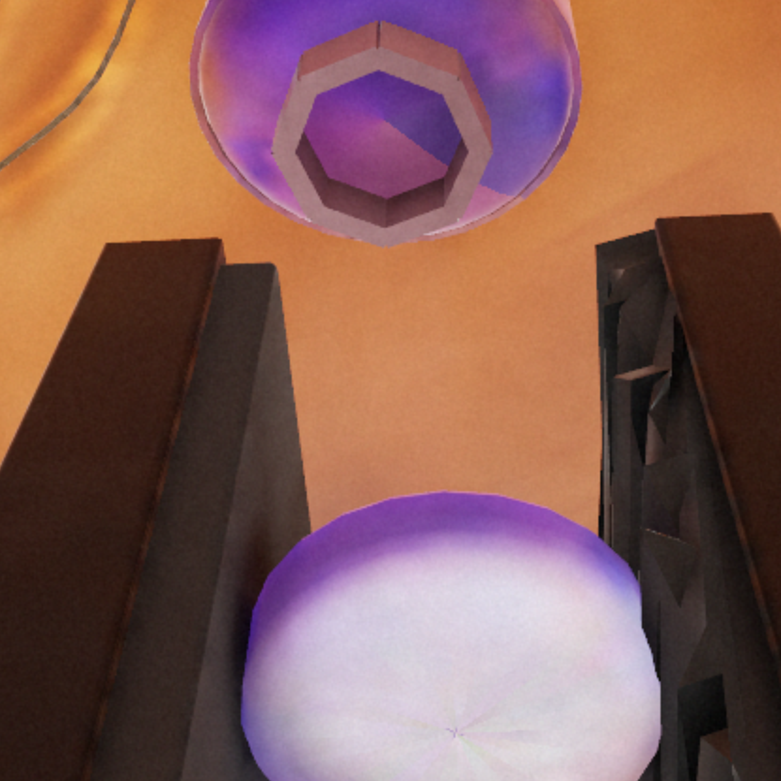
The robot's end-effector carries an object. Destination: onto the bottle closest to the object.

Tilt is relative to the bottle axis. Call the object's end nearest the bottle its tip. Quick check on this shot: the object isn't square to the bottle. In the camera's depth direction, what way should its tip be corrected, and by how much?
Toward the camera, 6.0°
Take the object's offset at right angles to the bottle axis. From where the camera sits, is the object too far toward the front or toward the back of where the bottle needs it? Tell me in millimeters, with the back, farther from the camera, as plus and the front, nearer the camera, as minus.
+4.2 mm
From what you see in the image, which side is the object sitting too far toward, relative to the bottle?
The right
